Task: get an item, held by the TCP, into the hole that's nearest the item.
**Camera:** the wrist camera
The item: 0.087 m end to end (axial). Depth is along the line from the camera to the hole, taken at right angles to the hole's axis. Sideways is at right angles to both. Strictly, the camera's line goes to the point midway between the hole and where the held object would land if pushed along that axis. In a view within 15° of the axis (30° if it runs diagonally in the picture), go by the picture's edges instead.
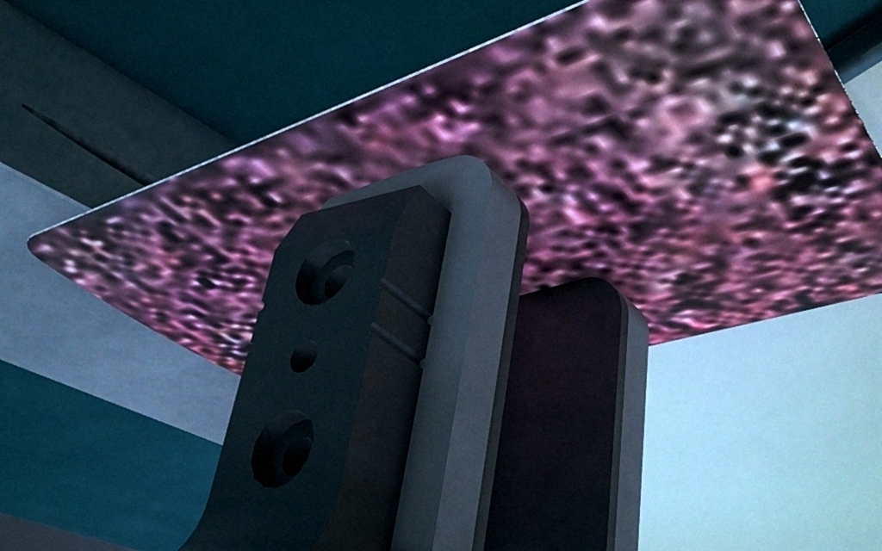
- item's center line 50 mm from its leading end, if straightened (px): (487, 184)
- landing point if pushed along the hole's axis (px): (179, 356)
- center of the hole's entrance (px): (198, 209)
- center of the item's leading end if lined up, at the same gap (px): (214, 198)
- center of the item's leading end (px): (196, 346)
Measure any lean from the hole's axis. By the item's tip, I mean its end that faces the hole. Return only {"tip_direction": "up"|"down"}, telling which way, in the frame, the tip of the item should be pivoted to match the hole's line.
{"tip_direction": "down"}
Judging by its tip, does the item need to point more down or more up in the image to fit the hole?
down
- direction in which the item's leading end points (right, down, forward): [-0.82, 0.24, 0.52]
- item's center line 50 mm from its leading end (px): (519, 251)
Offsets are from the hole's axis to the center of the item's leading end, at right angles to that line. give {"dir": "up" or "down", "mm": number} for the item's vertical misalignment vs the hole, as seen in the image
{"dir": "down", "mm": 16.1}
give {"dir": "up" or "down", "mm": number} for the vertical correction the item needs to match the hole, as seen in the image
{"dir": "up", "mm": 16.1}
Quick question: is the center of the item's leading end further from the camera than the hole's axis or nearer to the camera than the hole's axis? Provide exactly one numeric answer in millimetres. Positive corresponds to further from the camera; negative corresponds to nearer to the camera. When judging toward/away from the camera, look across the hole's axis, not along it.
-18.9
